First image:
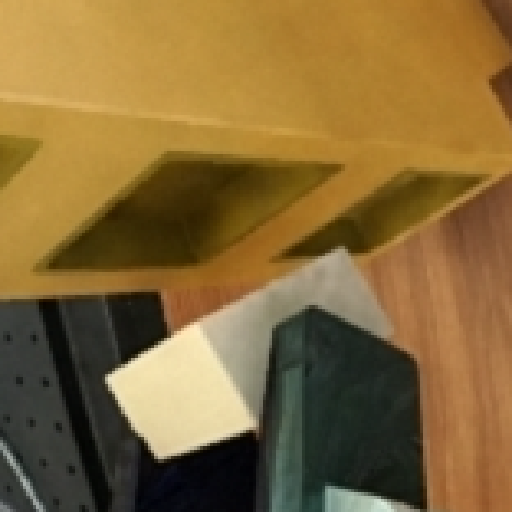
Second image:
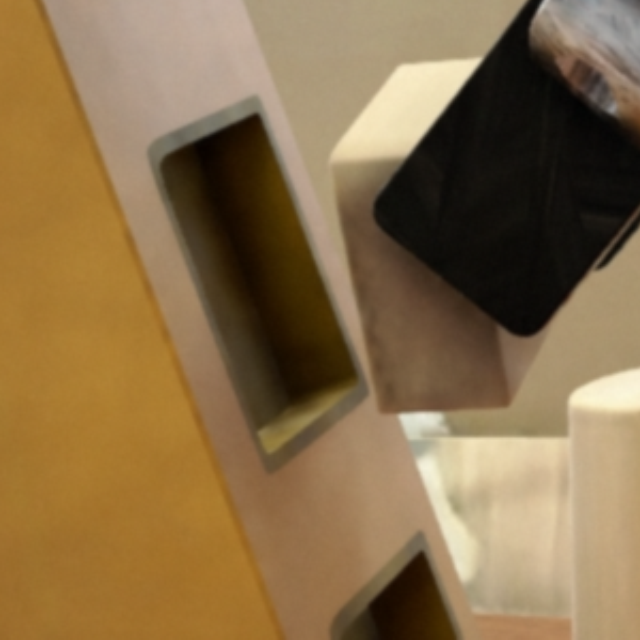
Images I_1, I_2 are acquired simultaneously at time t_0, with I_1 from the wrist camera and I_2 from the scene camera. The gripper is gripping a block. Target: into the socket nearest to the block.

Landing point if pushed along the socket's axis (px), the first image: (186, 222)
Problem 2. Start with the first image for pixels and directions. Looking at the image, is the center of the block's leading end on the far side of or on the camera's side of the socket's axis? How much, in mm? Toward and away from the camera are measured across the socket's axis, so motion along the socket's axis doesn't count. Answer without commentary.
0 mm
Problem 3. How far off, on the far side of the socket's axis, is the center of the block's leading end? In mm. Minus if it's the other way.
0
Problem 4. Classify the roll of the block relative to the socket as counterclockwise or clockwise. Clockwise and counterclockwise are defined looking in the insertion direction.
Counterclockwise
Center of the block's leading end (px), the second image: (386, 236)
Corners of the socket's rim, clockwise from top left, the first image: (39, 270), (169, 159), (333, 170), (198, 263)
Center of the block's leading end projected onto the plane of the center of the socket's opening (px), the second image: (262, 279)
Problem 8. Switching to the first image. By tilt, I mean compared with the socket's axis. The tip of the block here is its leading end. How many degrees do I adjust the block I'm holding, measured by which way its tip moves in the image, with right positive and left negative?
9°
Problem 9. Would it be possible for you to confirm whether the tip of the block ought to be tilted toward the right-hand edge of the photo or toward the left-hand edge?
It ought to be tilted toward the right-hand edge.
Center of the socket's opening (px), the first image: (186, 221)
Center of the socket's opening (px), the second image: (262, 276)
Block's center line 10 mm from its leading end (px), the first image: (254, 375)
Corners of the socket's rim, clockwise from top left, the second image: (153, 159), (258, 111), (361, 383), (266, 457)
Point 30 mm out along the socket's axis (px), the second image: (513, 190)
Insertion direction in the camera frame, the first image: [-0.34, -0.83, 0.44]
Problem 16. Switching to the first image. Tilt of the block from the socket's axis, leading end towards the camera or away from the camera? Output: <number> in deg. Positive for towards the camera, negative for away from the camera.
10
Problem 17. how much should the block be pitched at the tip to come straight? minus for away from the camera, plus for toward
-10°
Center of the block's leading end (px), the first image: (219, 315)
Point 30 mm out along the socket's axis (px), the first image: (255, 412)
